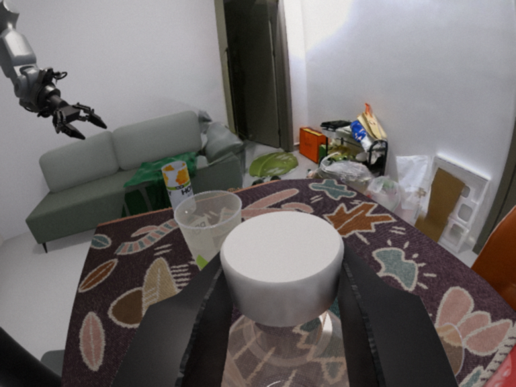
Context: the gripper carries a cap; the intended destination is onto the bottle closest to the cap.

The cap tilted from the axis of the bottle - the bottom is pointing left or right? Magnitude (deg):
right, 2°
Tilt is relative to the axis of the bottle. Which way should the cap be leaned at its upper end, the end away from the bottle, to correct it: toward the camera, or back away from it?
Toward the camera
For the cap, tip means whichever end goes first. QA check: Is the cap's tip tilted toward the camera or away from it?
The tip is tilted 4° toward the camera.
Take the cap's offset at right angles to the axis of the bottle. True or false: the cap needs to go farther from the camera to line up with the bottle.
True
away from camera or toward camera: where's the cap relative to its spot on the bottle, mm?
toward camera, 4 mm
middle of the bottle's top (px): [288, 324]
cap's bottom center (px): [284, 281]
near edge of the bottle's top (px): [287, 365]
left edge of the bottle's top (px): [243, 323]
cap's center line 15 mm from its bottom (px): [281, 241]
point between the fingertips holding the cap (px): [283, 244]
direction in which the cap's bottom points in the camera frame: [0.11, 0.90, 0.42]
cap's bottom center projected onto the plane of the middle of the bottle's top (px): [284, 332]
